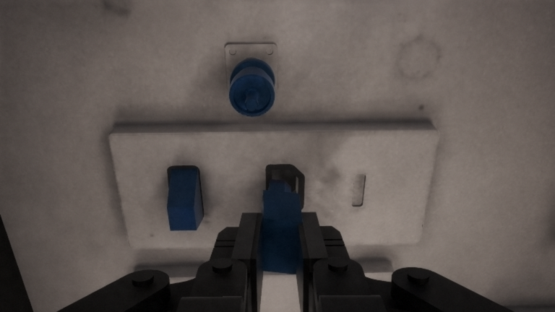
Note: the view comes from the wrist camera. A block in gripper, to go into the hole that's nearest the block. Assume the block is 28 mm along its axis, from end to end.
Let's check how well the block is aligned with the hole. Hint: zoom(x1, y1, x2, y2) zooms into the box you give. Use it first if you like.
zoom(190, 140, 340, 290)
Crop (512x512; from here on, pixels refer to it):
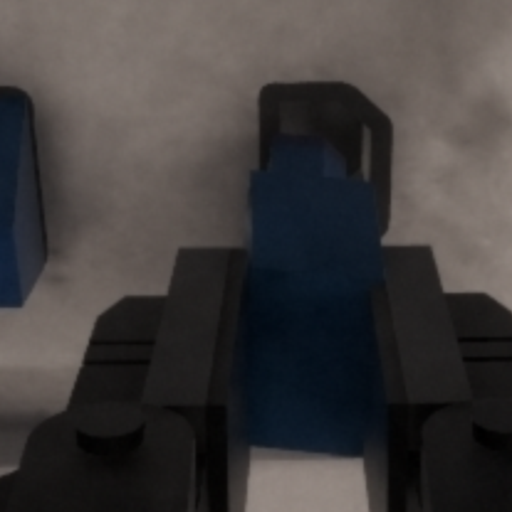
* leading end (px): (302, 204)
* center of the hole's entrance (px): (325, 176)
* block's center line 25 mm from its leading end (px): (305, 347)
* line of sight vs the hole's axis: 32°
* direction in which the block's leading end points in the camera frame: [-0.01, -0.46, 0.89]
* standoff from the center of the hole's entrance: 2.6 mm
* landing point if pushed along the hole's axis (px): (301, 191)
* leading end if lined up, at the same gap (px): (326, 189)

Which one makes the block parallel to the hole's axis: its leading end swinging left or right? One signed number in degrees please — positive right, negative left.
-1

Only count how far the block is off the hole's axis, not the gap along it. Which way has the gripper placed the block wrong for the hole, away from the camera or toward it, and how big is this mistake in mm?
Away from the camera, 1.8 mm.

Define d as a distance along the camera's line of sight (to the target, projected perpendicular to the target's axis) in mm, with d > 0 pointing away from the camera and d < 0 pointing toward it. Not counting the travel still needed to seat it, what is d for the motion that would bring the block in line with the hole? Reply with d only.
-1.8

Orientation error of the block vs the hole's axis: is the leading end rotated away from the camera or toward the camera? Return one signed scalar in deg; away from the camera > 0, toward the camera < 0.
1
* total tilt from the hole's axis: 1°
